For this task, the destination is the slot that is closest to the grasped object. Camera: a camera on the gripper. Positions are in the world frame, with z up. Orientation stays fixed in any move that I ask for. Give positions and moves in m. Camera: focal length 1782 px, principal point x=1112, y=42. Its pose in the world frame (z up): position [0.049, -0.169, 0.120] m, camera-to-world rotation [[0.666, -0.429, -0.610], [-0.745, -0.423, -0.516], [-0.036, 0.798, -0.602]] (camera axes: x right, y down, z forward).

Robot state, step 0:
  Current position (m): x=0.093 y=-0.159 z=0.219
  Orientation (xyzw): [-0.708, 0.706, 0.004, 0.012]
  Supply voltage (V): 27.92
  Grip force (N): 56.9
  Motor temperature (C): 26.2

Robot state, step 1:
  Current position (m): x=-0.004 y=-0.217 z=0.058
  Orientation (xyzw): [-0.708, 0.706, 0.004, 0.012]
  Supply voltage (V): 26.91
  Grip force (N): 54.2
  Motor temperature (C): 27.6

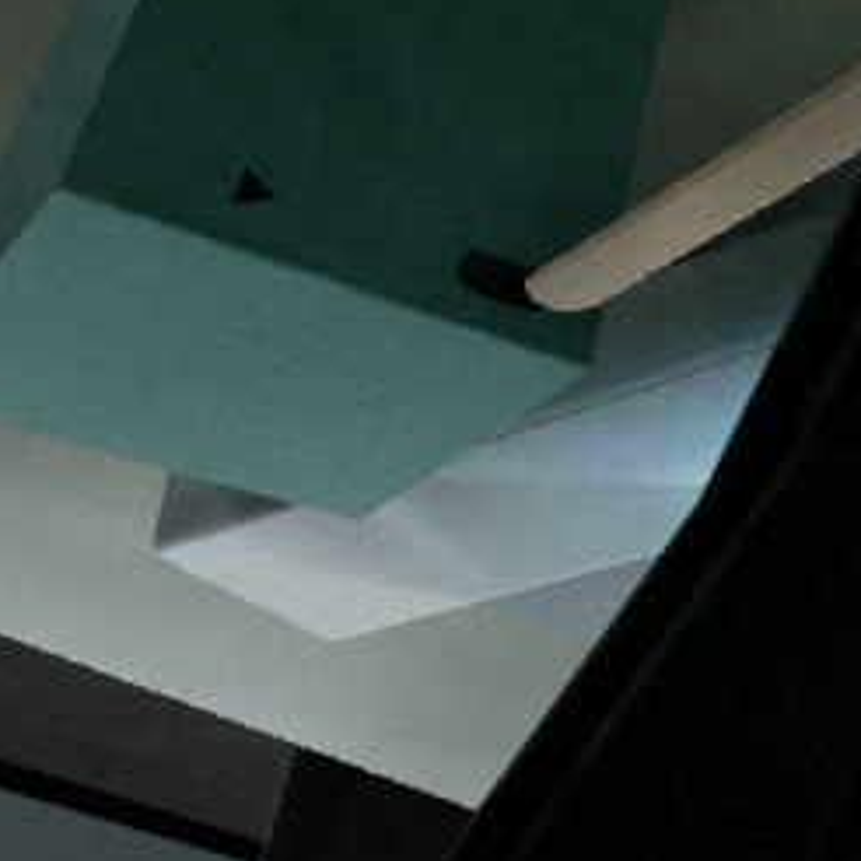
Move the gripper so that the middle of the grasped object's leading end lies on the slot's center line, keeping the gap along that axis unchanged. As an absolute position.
x=-0.004 y=-0.217 z=0.053
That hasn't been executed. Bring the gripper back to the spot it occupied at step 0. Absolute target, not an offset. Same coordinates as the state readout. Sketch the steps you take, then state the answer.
Now at x=-0.004 y=-0.217 z=0.058
Move by x=0.097 y=0.058 z=0.161
x: -0.004 + 0.097 = 0.093
y: -0.217 + 0.058 = -0.159
z: 0.058 + 0.161 = 0.219
Answer: x=0.093 y=-0.159 z=0.219
